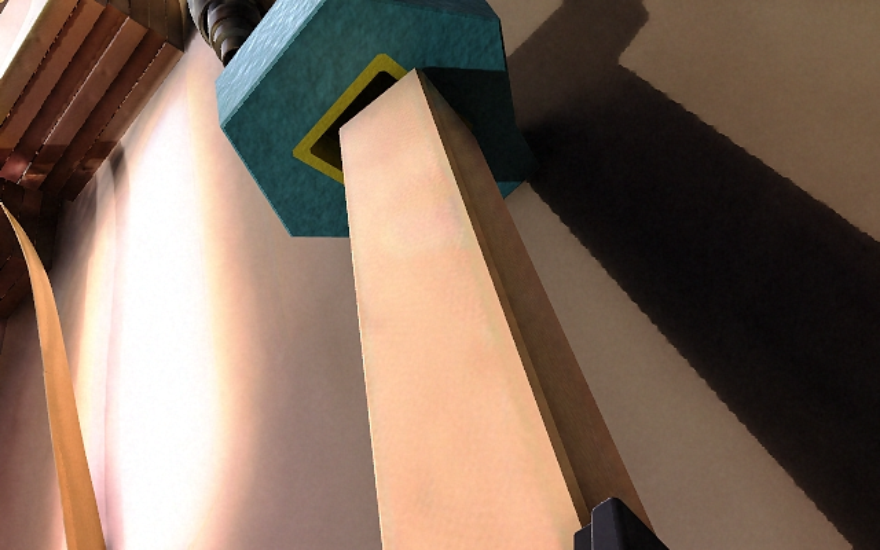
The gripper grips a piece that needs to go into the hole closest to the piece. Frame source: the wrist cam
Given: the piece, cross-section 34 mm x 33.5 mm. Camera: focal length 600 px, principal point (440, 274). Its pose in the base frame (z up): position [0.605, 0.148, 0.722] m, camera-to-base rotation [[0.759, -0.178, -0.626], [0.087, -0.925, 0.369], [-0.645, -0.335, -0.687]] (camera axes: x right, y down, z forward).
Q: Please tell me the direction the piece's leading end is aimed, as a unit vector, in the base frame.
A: [-0.48, 0.86, -0.18]
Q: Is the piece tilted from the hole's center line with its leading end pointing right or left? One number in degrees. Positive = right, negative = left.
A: 4
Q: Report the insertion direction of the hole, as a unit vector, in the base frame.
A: [-0.48, 0.88, 0.00]
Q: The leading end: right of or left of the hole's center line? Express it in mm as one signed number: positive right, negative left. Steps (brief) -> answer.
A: Leading end at (408, 134), hole at (385, 139)
Gap along the axis ≈ 3.7 mm
Pushed straight in, it lands at (405, 127)
Its miss has a component of 23.2 px right
Scale that way ≈ 2.94 px/mm
Offset = 23.2 / 2.94 = 7.9 mm
Answer: 7.9
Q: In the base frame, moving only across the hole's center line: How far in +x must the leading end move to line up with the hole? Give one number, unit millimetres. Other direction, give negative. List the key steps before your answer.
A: Move right ≈ -7.9 mm, along [0.78, 0.43, -0.45]
Move away from the camera ≈ 1.3 mm, along [-0.39, -0.22, -0.89]
x: -7.9 × 0.78 + 1.3 × -0.39 = -6.7 mm
Answer: -6.7
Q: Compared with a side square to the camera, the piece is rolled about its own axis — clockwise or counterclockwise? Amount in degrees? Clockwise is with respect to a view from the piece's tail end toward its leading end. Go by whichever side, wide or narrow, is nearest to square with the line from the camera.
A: 24° counterclockwise
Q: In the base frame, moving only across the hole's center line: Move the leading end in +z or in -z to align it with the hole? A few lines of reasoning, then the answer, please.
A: Move right ≈ -7.9 mm, along [0.78, 0.43, -0.45]
Move away from the camera ≈ 1.3 mm, along [-0.39, -0.22, -0.89]
z: -7.9 × -0.45 + 1.3 × -0.89 = 2.4 mm
Answer: +z
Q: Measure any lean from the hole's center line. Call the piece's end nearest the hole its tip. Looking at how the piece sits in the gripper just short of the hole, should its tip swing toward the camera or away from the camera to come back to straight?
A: Its tip should swing 10° toward the camera.
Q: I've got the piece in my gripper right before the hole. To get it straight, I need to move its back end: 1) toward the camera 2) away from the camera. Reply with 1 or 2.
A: 2
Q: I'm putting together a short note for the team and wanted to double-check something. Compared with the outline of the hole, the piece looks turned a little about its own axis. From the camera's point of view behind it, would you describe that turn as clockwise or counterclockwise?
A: Clockwise
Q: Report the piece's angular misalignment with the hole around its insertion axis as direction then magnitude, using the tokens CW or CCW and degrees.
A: CW 9
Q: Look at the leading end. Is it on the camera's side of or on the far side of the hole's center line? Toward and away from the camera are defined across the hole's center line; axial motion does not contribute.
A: camera's side
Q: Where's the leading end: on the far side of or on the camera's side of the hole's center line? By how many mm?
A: 1.3 mm to the camera's side
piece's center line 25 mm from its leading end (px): (419, 173)
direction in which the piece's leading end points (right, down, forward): [-0.17, -0.65, 0.74]
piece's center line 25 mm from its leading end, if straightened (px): (429, 181)
